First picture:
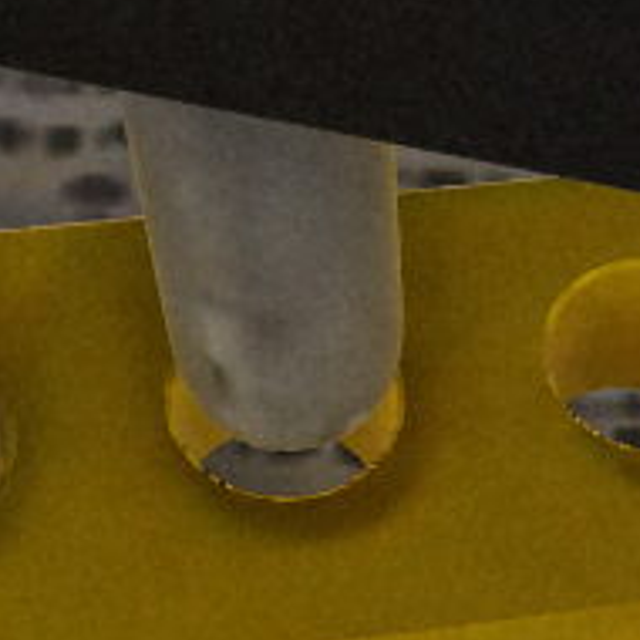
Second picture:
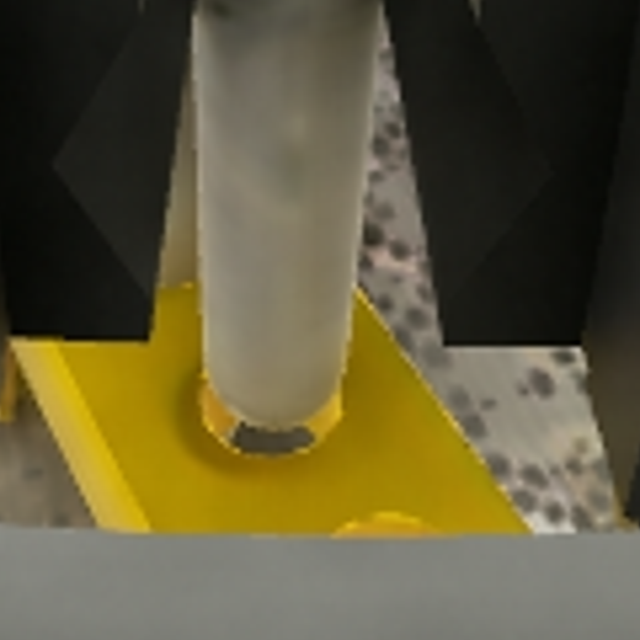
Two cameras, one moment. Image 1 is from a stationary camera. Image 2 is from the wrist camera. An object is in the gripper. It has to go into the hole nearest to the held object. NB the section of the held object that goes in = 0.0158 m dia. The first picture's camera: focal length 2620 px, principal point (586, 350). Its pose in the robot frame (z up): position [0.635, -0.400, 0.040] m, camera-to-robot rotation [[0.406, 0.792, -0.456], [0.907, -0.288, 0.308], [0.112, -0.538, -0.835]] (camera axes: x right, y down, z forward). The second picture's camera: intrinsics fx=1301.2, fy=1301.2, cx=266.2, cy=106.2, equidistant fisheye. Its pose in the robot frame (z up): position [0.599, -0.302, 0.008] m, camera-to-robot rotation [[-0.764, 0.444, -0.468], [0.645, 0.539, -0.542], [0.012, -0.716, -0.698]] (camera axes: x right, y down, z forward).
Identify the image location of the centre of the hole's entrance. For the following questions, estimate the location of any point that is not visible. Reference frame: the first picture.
(285, 396)
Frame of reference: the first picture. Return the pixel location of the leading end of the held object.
(294, 383)
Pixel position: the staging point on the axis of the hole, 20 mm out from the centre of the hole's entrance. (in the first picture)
(290, 233)
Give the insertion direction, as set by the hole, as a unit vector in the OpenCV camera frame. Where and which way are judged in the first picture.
[-0.11, 0.54, 0.84]
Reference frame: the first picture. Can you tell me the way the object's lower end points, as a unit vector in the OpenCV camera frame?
[-0.02, 0.57, 0.82]
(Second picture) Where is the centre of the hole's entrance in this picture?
(270, 394)
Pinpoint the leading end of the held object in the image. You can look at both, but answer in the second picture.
(273, 391)
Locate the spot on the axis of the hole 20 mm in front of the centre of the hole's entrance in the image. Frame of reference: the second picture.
(273, 288)
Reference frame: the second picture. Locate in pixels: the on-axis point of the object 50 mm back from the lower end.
(287, 30)
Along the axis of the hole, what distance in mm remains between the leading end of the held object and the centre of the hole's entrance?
1.4 mm
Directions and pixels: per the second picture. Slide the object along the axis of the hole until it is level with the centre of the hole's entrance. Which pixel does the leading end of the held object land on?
(273, 398)
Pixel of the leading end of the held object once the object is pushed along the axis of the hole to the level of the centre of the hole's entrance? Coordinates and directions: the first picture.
(293, 393)
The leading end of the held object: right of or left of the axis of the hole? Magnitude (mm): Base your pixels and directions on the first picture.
right, 0.6 mm
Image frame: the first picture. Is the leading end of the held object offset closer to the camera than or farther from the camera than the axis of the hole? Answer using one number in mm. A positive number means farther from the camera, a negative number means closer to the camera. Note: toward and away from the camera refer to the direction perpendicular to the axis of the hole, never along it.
+0.2
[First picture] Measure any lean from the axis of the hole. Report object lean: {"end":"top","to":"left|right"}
{"end":"top","to":"left"}
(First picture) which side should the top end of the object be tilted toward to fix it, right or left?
right
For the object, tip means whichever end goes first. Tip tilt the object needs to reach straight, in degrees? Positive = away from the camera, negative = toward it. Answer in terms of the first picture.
+2°
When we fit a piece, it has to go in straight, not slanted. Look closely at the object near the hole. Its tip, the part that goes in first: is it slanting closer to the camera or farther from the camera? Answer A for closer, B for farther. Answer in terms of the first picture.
A
